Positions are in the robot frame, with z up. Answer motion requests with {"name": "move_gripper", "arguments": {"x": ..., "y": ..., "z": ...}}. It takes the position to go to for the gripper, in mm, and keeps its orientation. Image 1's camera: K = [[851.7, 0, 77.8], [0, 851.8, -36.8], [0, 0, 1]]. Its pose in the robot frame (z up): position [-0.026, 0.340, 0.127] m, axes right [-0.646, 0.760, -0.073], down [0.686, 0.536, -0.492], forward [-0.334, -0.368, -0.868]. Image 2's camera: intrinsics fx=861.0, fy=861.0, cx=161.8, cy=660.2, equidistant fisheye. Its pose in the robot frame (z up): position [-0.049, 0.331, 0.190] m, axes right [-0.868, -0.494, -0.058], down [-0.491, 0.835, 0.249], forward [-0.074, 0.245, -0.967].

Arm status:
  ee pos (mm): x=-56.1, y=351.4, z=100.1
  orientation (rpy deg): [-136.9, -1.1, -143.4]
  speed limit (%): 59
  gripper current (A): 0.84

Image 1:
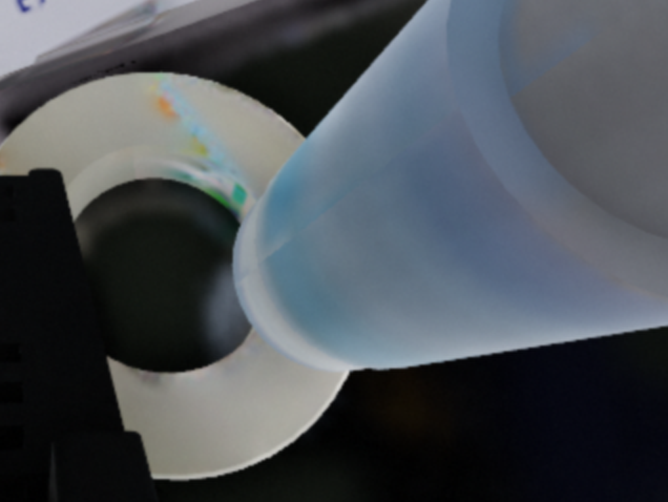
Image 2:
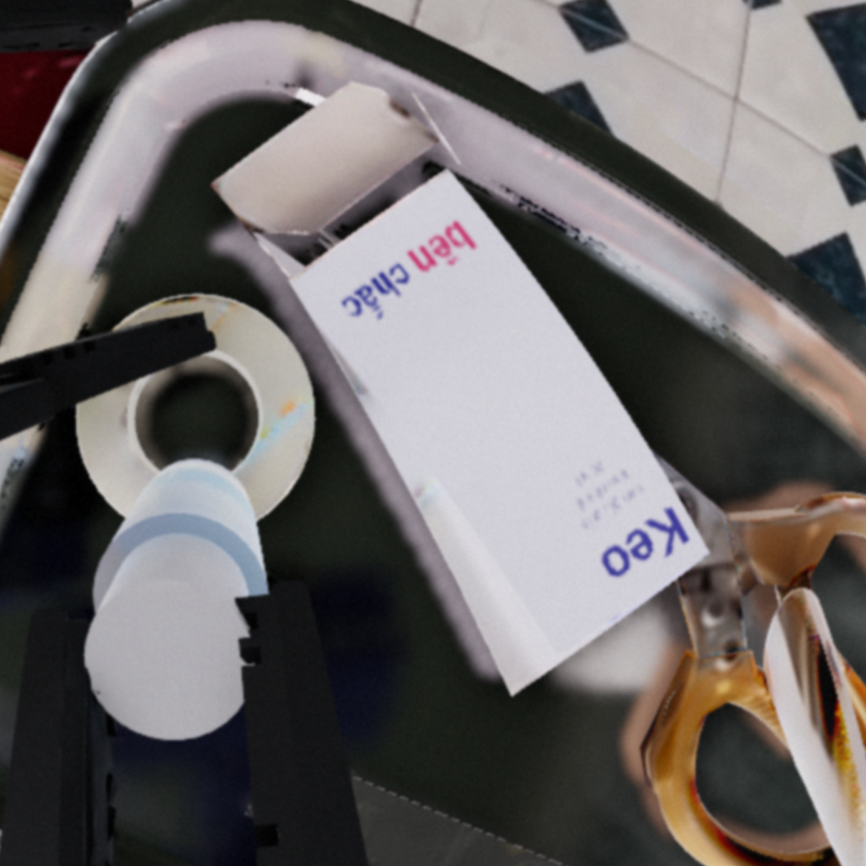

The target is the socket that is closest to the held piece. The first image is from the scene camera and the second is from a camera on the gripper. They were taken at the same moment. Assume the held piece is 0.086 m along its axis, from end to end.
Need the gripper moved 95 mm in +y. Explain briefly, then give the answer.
Now at x=-56.1, y=351.4, z=100.1
Move by x=0.0, y=95.0, z=0.0
x: -56.1 + 0.0 = -56.1
y: 351.4 + 95.0 = 446.4
z: 100.1 + 0.0 = 100.1
So: {"name": "move_gripper", "arguments": {"x": -56.1, "y": 446.4, "z": 100.1}}
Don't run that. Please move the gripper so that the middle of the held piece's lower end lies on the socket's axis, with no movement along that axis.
{"name": "move_gripper", "arguments": {"x": -46.3, "y": 335.2, "z": 100.1}}
